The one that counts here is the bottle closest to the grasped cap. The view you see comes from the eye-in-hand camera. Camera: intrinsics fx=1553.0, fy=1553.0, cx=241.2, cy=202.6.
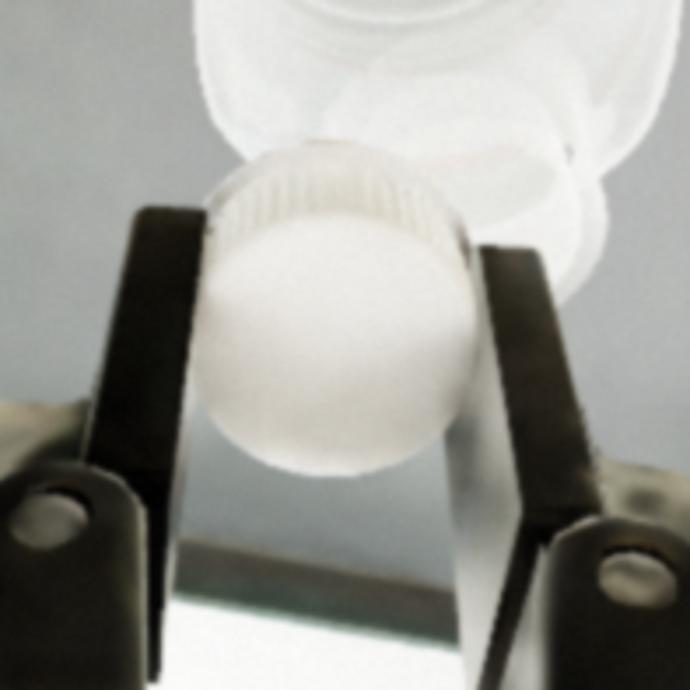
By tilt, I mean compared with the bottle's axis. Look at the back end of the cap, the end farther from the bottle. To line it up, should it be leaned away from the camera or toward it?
Away

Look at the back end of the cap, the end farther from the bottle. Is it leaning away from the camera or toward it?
Toward it

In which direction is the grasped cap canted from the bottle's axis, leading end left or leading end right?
left

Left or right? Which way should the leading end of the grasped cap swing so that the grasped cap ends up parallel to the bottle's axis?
right

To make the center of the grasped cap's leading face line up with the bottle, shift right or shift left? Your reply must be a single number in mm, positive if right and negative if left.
13.9

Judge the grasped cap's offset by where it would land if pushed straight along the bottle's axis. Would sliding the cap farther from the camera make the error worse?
No

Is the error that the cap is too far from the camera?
No
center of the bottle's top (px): (469, 235)
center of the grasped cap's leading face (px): (327, 273)
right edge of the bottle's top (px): (583, 225)
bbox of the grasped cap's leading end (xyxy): [183, 137, 471, 399]
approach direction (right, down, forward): [0.03, -0.55, 0.83]
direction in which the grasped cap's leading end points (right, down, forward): [0.02, -0.38, 0.93]
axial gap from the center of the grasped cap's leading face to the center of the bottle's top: 8.4 mm
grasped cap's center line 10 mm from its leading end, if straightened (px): (329, 339)
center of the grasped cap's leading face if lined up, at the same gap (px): (477, 286)
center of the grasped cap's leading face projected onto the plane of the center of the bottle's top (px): (326, 223)
